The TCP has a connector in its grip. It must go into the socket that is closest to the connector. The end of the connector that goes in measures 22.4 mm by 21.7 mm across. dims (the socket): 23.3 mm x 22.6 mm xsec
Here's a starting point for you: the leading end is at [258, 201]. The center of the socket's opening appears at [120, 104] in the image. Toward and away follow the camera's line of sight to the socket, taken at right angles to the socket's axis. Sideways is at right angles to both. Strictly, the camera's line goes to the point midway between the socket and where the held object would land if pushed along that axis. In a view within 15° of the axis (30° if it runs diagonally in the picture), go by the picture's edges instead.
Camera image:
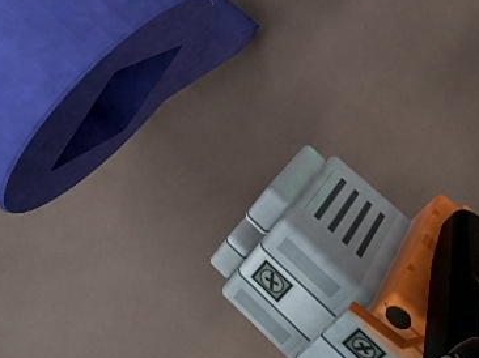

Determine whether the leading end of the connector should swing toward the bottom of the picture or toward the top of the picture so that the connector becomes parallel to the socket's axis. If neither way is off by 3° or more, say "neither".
neither

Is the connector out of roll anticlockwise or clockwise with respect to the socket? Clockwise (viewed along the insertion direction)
anticlockwise

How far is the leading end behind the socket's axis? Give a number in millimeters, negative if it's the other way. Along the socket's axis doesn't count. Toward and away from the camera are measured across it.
3.0

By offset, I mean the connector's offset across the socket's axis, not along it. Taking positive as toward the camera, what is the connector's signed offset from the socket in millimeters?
-3.0 mm
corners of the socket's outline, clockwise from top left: [114, 71], [183, 43], [124, 130], [48, 172]
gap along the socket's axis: 29.5 mm
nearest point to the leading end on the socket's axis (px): [243, 218]
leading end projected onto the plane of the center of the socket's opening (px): [138, 92]
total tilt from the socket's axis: 1°
